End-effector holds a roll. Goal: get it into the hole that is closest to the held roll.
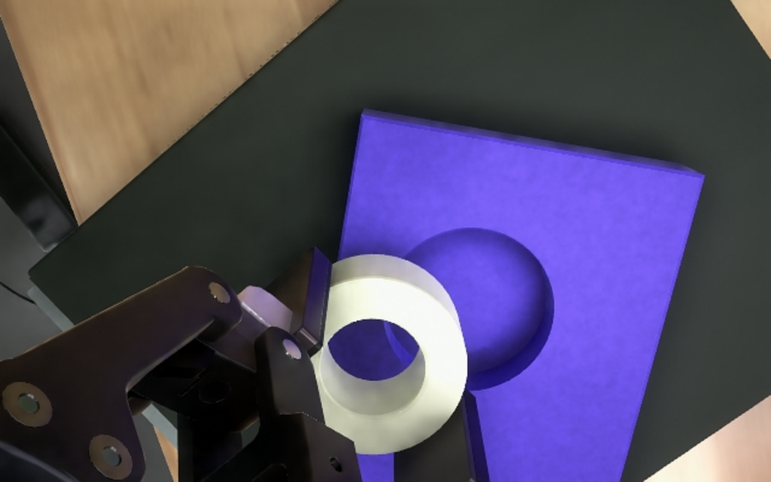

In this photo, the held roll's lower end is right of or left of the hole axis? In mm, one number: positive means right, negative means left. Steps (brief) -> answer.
Leading end at x=373, y=336, hole at x=468, y=311
Gap along the axis ≈ 14.0 mm
Pushed straight in, it lands at x=375, y=317
Its miss has a component of 93.3 px left
Scale that way ≈ 3.72 px/mm
Offset = 93.3 / 3.72 = 25.1 mm
So: -25.1
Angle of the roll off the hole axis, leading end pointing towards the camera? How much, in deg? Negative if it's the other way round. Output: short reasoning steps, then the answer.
Leading end at x=373, y=336
20 mm back along its center line: x=372, y=369
If it were straight, that would be at x=371, y=369
The difference has a component of 0.4 px away from the camera
At about 4.09 px/mm, that's 0.4 / 4.09 = 0.1 mm
Its tail end leans asin(0.1 / 20) = 0° that way
So: 0
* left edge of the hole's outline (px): x=382, y=319
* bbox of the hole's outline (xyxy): [383, 228, 553, 390]
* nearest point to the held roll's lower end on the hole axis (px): x=473, y=330
